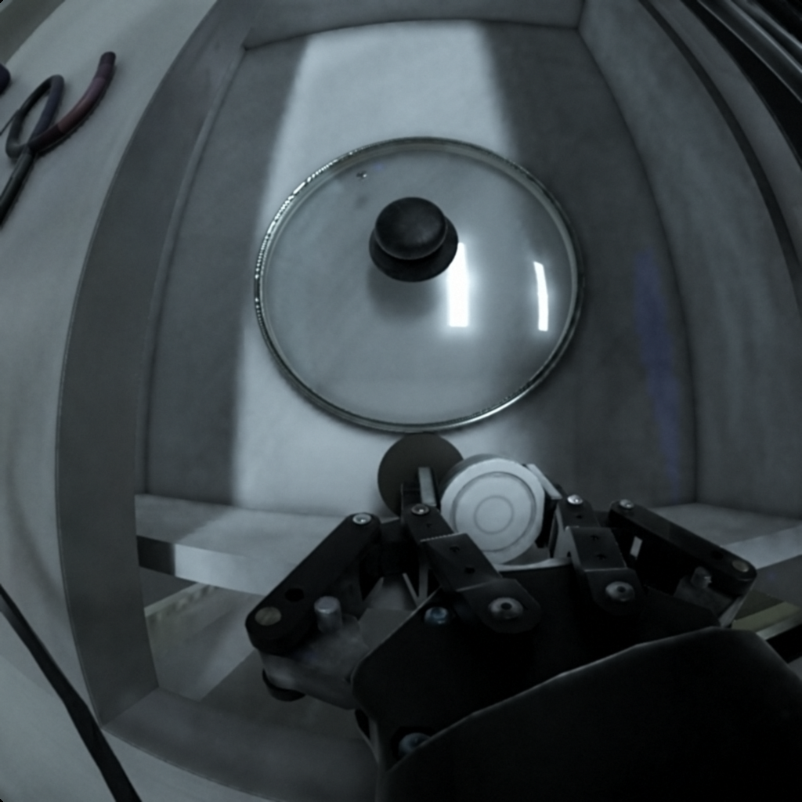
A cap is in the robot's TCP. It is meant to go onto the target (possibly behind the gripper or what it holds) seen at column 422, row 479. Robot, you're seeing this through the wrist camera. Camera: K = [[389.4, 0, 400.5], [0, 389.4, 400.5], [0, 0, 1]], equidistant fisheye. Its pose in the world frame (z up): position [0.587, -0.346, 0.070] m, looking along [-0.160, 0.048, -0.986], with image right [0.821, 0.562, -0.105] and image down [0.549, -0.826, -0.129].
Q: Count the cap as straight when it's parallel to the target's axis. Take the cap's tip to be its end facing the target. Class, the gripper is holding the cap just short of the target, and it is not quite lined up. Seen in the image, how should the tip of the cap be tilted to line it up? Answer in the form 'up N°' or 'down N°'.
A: down 11°

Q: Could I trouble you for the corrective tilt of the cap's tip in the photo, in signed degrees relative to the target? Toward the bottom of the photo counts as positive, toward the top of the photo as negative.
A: +11°

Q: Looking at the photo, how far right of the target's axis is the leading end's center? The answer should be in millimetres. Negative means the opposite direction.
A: 25.5

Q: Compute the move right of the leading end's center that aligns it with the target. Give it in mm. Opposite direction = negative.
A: -25.5

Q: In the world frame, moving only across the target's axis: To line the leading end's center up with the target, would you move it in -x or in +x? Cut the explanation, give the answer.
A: -x

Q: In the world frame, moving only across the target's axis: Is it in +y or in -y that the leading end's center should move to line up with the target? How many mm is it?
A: -y, 7.3 mm

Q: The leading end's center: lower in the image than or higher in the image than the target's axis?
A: lower

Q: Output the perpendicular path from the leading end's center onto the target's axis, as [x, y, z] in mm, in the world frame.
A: [-25.9, -7.3, 0.0]

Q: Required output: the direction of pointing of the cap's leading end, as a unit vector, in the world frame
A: [-0.21, 0.08, -0.97]

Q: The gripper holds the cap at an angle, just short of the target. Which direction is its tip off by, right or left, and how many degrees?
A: Left, 7 degrees

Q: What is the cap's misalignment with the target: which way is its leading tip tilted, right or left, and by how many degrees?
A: Left, 7 degrees
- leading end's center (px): (485, 504)
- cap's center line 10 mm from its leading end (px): (492, 512)
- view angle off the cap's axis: 23 deg
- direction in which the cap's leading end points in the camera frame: [-0.02, -0.06, 1.00]
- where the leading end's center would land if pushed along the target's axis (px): (480, 497)
